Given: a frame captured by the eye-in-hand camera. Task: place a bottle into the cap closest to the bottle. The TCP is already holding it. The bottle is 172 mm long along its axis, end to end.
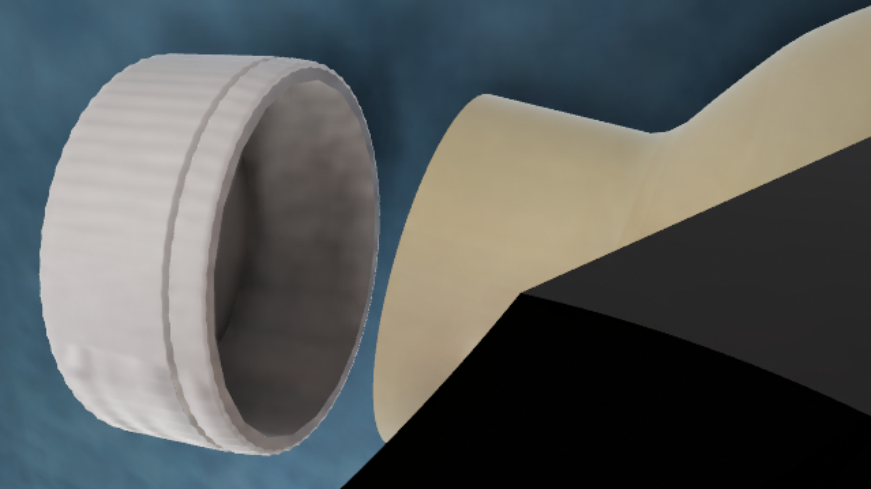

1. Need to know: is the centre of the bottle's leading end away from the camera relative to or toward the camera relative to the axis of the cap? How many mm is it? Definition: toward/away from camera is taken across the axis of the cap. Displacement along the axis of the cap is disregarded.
toward, 3.4 mm
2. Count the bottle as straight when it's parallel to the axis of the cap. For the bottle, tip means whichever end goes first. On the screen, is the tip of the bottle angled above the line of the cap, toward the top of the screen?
Yes
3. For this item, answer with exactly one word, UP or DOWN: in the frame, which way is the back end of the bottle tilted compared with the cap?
DOWN
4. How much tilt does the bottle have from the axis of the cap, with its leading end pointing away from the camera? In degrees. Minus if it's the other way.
-4
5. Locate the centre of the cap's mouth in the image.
[305, 259]
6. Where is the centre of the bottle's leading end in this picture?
[447, 270]
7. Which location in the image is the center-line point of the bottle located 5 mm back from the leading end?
[495, 284]
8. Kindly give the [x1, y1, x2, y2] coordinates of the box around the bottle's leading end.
[373, 94, 506, 445]
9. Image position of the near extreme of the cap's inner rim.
[215, 249]
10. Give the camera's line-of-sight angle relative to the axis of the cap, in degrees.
65 degrees
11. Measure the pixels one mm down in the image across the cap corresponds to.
9.7
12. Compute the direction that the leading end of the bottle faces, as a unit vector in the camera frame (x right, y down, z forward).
[-0.94, -0.26, 0.23]
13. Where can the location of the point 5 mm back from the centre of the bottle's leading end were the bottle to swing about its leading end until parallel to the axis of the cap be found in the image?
[496, 276]
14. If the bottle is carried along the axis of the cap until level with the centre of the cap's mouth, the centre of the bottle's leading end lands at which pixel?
[291, 252]
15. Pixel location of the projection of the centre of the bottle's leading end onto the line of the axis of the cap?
[457, 277]
